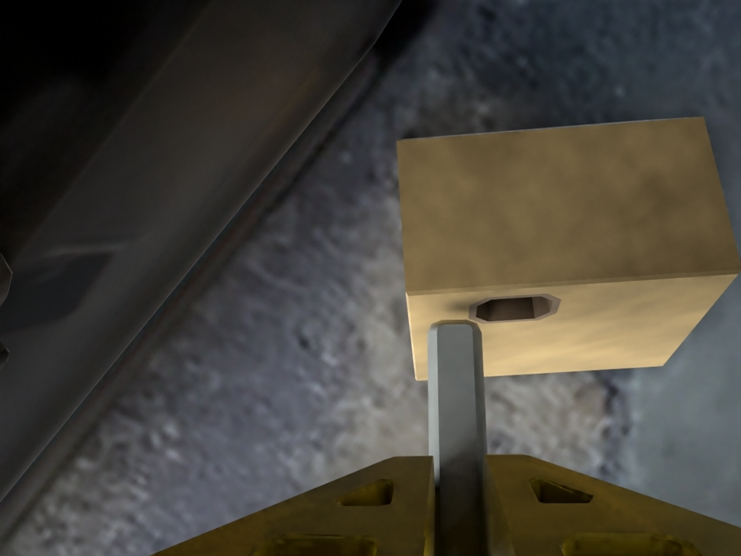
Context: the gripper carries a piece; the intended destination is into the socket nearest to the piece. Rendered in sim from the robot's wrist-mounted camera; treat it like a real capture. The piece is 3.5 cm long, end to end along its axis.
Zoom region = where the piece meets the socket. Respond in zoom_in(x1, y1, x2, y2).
zoom_in(320, 200, 650, 530)
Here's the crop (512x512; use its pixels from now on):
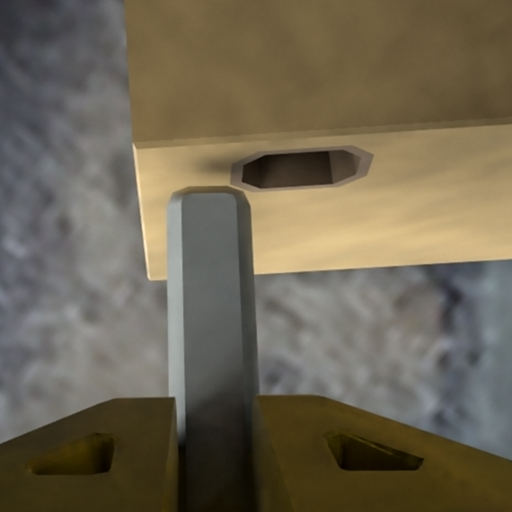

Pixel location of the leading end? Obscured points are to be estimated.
(207, 192)

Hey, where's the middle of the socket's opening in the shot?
(300, 169)

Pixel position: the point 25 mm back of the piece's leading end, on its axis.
(216, 484)

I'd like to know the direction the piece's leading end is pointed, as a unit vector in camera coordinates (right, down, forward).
[0.02, -0.88, 0.47]

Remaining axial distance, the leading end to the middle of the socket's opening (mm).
2.5 mm

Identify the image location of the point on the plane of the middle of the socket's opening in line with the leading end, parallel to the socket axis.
(205, 166)

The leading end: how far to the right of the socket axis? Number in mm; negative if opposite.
-8.3

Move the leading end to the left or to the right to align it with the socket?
right

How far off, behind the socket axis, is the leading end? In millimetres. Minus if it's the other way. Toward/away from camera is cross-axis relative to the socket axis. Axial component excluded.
-3.1

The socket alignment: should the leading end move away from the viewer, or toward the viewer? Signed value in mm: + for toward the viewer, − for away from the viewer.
-3.1

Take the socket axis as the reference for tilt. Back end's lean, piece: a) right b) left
b

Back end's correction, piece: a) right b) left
a

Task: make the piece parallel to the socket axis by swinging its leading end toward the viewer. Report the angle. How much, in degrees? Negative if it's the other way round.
+4

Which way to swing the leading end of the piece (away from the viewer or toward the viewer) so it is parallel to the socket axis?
toward
